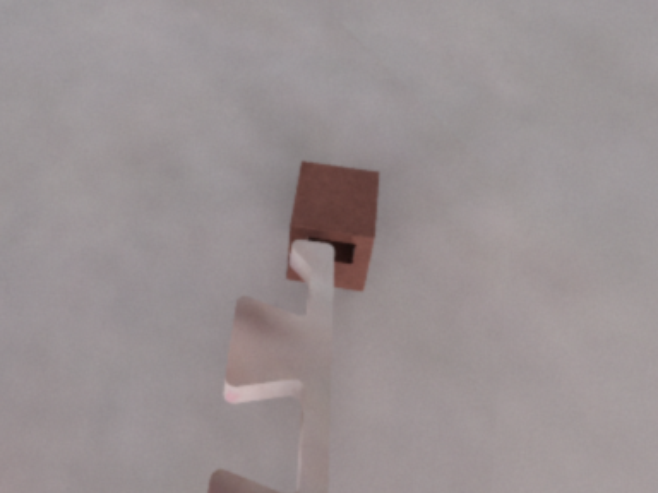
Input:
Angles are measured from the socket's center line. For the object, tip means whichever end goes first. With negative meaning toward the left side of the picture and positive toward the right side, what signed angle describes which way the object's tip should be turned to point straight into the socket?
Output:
+4°
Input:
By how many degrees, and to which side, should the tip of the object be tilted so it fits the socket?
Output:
4° to the right
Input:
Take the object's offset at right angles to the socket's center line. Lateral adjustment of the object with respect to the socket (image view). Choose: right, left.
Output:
Right
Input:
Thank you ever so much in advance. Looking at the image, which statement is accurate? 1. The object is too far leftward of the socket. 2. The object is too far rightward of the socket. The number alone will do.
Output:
1
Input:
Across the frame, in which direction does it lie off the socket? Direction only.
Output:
left
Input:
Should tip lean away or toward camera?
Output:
toward
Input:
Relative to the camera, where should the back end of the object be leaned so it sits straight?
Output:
Away from the camera
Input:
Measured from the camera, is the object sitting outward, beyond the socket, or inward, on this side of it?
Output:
Inward
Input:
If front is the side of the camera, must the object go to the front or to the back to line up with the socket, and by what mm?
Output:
To the back, 7.9 mm.
